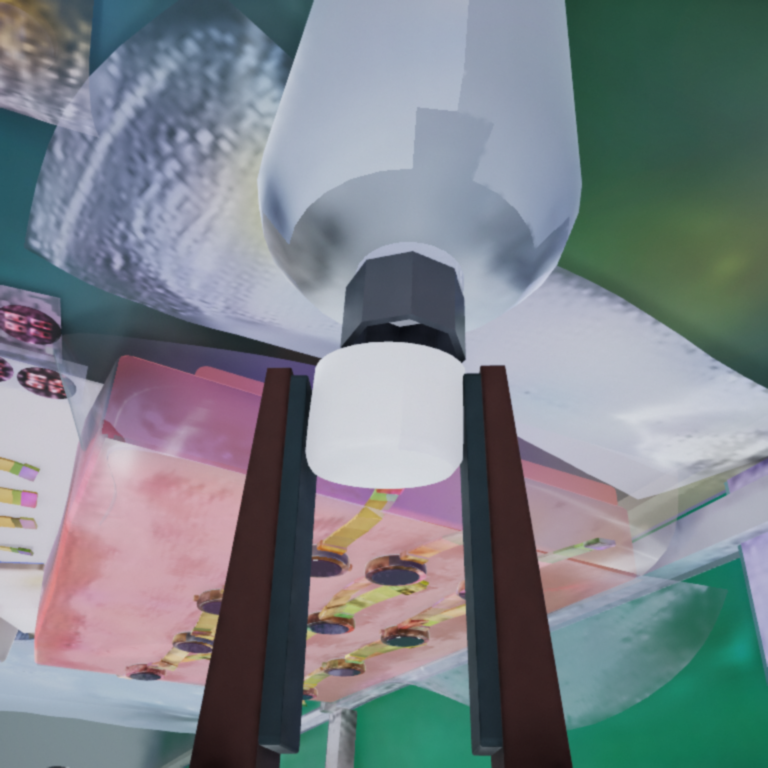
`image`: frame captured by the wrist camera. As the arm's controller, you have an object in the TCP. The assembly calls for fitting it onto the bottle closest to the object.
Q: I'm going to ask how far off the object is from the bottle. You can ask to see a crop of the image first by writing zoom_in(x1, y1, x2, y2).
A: zoom_in(280, 240, 560, 520)
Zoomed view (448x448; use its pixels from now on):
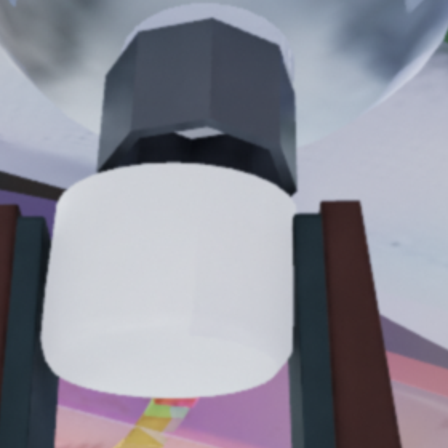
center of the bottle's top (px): (198, 181)
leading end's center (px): (176, 215)
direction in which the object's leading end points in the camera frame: [0.02, -0.92, 0.39]
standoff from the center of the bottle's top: 3.5 mm
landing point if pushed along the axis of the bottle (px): (177, 191)
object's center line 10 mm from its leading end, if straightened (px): (172, 289)
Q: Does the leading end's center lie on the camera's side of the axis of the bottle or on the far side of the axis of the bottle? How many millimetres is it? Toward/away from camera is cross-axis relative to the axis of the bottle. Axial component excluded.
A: 2.1 mm to the far side
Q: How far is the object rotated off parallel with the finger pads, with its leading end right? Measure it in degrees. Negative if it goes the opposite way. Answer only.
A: 0.7
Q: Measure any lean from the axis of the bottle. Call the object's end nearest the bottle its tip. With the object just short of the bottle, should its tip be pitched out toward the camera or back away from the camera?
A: Back away from the camera
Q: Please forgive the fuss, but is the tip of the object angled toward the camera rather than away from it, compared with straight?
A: Yes
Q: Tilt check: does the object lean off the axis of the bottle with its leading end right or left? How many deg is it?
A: 1.3 deg left
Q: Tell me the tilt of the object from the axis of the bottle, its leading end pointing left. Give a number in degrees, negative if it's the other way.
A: 1.3
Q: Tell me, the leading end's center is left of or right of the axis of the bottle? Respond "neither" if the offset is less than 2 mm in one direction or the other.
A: left
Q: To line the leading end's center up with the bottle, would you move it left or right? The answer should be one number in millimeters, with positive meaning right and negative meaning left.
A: 2.4
